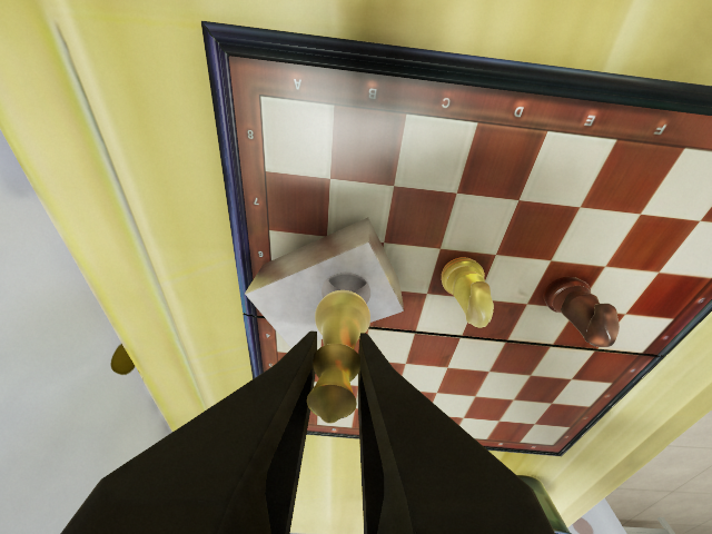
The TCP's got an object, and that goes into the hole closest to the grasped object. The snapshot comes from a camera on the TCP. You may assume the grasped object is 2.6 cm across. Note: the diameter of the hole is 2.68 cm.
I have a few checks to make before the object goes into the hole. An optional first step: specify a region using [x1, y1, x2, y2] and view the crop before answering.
[250, 230, 490, 470]
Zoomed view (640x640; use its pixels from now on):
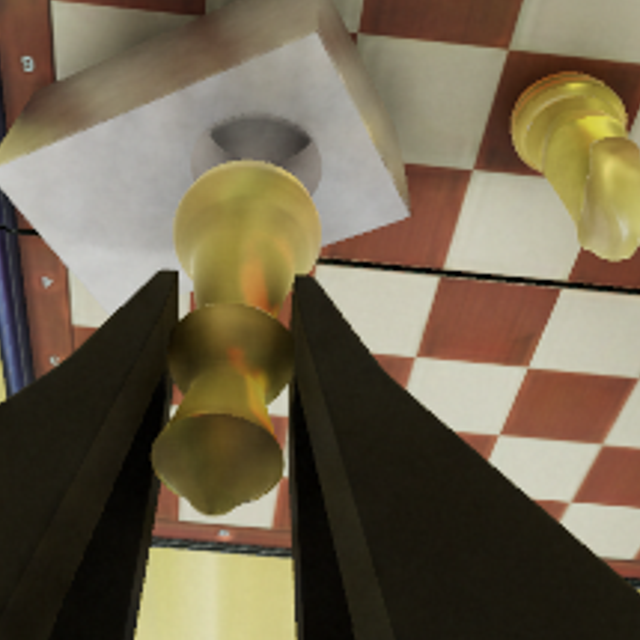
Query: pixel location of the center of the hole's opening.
[256, 168]
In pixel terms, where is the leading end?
[249, 217]
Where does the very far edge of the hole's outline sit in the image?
[250, 219]
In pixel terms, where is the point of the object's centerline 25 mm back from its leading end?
[237, 312]
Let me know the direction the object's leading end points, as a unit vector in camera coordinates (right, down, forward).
[0.03, -0.42, 0.91]
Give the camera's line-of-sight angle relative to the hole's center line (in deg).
37
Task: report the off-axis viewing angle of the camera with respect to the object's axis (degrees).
35
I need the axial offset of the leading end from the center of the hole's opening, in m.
0.0172
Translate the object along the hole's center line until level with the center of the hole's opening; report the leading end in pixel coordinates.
[255, 161]
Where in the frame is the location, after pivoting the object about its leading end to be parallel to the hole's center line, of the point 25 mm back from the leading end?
[237, 325]
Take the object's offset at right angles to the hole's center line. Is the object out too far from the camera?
No
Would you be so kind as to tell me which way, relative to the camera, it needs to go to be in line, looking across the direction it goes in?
Away from the camera
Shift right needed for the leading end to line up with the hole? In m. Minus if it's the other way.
+0.0004
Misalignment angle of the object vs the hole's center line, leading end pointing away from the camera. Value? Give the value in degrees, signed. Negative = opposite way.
+6
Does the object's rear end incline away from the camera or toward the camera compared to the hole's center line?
Toward
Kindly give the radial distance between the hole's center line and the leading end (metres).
0.0018
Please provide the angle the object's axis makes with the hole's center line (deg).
6
